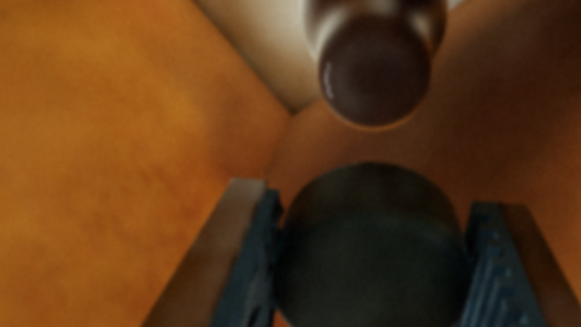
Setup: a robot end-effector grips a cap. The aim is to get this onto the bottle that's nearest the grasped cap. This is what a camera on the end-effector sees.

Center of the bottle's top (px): (373, 85)
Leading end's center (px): (371, 234)
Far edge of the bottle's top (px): (373, 128)
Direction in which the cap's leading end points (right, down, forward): [0.01, -0.57, 0.82]
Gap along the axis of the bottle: 33.9 mm
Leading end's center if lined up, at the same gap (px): (372, 170)
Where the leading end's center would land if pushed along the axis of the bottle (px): (372, 140)
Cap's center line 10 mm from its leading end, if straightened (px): (370, 275)

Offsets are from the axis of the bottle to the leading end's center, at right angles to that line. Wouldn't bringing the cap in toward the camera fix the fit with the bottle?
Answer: Yes

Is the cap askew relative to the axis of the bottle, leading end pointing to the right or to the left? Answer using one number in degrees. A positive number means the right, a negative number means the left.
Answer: -1
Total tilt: 2°
